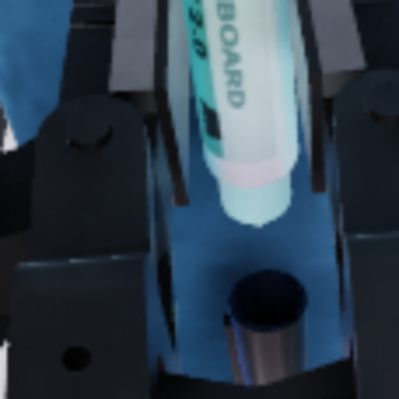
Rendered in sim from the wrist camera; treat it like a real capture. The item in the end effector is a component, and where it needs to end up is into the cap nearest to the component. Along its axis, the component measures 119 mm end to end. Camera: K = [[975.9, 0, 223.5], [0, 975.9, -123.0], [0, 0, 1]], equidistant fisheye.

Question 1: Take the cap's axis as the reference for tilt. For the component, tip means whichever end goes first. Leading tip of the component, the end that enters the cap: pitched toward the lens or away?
Away

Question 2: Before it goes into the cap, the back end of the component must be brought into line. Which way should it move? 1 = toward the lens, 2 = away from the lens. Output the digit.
2

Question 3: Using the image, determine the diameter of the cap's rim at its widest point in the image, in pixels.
67

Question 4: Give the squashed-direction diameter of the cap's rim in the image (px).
53

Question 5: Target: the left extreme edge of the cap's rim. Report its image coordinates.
x=233, y=303

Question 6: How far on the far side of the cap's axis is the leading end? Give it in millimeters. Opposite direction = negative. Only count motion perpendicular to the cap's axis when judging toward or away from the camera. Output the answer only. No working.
-1.6

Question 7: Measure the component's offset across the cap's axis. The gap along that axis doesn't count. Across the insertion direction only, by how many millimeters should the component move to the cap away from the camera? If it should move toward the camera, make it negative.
+1.6 mm

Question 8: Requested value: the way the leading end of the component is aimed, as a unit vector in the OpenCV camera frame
[0.09, 0.83, 0.54]

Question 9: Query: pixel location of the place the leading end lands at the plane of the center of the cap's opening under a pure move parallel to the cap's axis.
x=268, y=305

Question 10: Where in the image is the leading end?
x=259, y=222

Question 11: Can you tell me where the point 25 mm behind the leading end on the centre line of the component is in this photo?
x=249, y=134

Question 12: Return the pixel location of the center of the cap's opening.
x=267, y=299

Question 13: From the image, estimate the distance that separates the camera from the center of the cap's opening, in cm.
20.7 cm

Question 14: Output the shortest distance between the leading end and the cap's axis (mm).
1.6
